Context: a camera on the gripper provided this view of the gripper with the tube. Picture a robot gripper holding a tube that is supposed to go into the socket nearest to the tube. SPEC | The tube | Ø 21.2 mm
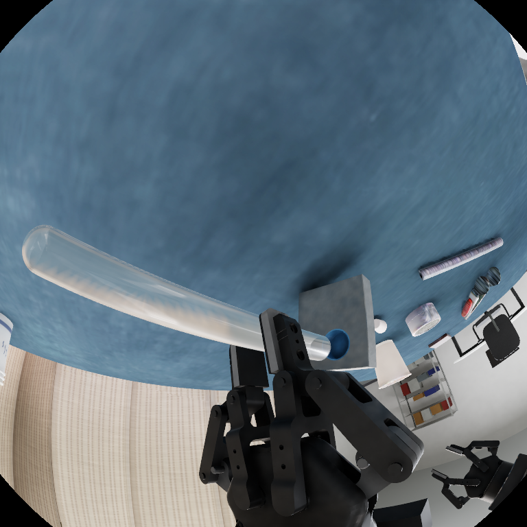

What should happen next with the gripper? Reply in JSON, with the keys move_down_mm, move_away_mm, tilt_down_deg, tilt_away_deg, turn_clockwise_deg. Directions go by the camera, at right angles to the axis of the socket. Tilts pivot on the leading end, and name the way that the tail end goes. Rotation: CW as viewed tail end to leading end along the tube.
{"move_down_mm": -6.0, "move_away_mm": -8.3, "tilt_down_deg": 0, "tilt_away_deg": 0, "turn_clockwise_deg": 0}
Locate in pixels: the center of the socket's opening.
(335, 344)
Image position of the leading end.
(319, 348)
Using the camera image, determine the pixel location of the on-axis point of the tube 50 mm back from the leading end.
(278, 338)
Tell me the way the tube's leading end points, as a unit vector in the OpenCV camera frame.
[0.71, 0.39, 0.58]
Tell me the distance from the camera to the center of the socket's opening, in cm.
19.7 cm
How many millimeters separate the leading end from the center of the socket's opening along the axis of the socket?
8.8 mm
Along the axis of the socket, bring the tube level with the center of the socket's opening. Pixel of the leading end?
(325, 349)
